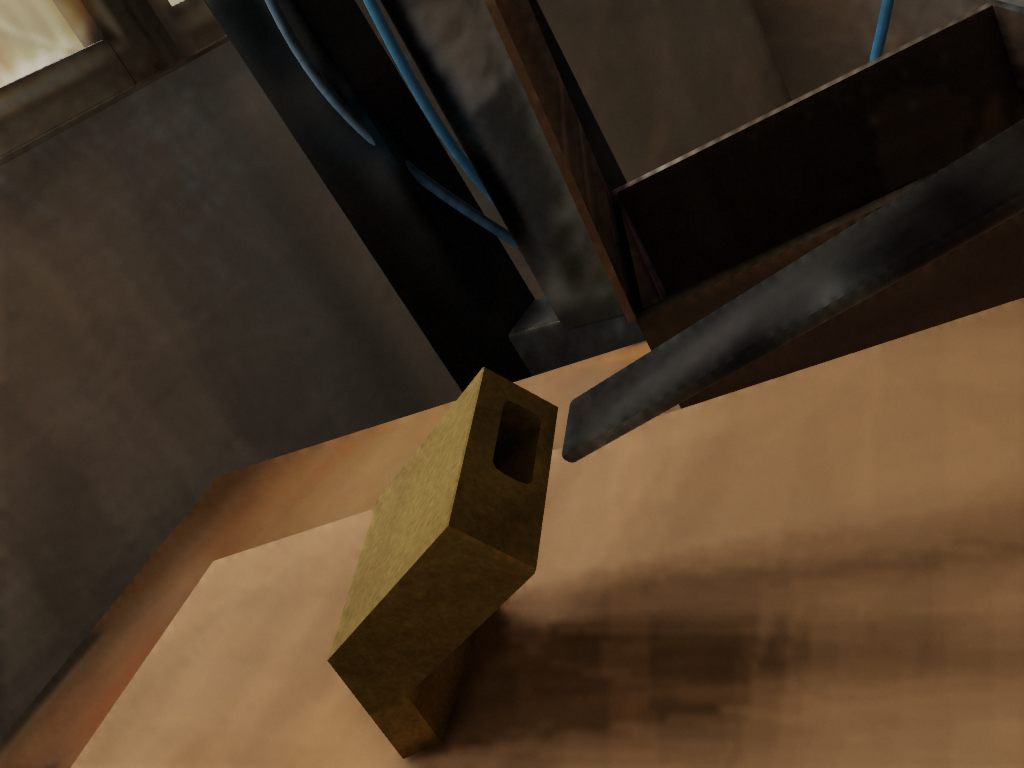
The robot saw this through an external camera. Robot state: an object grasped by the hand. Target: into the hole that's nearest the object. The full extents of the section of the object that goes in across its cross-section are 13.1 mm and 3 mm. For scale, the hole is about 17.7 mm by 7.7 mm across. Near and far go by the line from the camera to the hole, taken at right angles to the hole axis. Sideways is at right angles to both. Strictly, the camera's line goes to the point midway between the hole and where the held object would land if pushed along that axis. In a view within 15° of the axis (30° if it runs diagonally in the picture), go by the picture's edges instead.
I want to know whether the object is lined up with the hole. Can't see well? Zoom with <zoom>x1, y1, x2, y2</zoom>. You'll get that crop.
<zoom>440, 240, 800, 600</zoom>
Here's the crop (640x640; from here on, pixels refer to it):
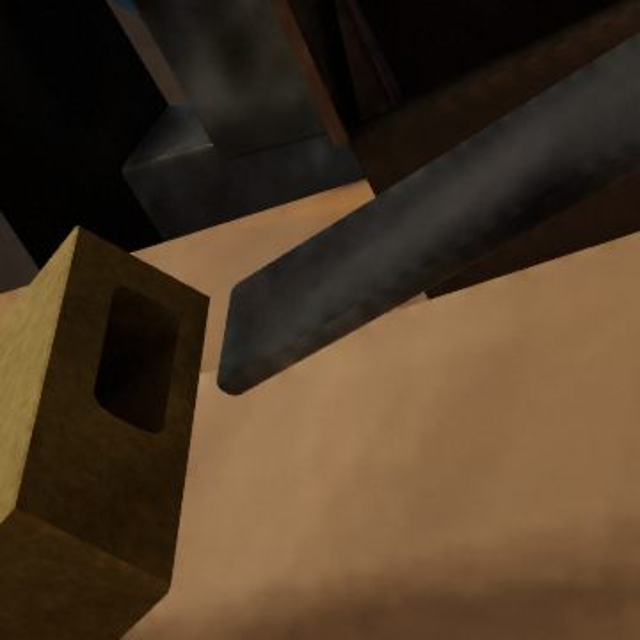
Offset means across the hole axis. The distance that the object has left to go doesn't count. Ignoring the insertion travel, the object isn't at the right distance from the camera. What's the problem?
It's too far from the camera.
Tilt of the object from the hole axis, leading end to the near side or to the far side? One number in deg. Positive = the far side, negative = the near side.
6
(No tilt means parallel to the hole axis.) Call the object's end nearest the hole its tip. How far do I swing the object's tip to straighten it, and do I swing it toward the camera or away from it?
6°, toward the camera
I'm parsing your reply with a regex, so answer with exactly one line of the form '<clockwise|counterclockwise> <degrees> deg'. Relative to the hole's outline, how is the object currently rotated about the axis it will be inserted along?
counterclockwise 4 deg
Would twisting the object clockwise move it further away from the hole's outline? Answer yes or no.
No
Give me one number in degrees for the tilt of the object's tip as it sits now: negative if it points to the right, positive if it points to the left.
+12°
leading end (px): (230, 342)
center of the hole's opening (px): (137, 357)
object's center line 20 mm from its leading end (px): (372, 258)
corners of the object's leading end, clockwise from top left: (227, 284), (250, 298), (234, 403), (210, 388)
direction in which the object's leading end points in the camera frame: [-0.61, 0.42, 0.67]
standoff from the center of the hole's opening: 2.6 mm
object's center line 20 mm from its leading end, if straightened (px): (349, 216)
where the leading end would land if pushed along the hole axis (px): (216, 357)
